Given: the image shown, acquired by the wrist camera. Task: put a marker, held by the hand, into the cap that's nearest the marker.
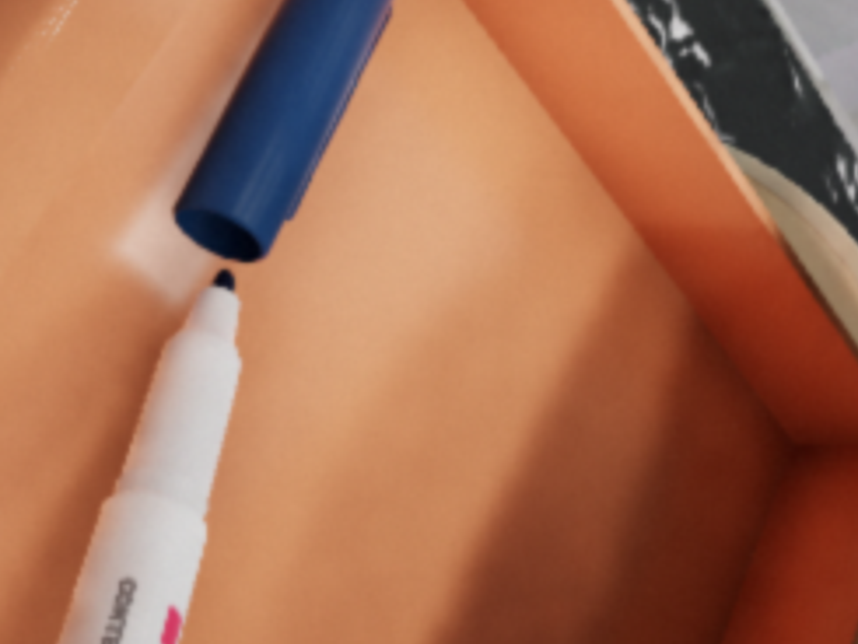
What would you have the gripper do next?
Tilt the marker's rear end 7° left and 21° to the far side, pivoting on its leading end. Move the marker 2.5 mm left. Then guide it straight in.
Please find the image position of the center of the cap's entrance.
(218, 235)
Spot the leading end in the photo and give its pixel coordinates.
(227, 271)
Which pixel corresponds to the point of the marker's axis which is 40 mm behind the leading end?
(134, 590)
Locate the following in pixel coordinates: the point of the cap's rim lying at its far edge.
(211, 251)
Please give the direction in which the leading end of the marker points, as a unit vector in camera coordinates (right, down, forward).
[0.13, -0.72, 0.68]
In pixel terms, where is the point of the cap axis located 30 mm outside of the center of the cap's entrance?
(90, 487)
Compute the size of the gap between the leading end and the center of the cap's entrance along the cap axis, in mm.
2.6 mm
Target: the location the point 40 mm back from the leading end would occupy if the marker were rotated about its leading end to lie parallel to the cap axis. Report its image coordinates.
(53, 618)
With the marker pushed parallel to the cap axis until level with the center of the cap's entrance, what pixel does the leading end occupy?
(237, 251)
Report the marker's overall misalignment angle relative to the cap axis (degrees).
22°
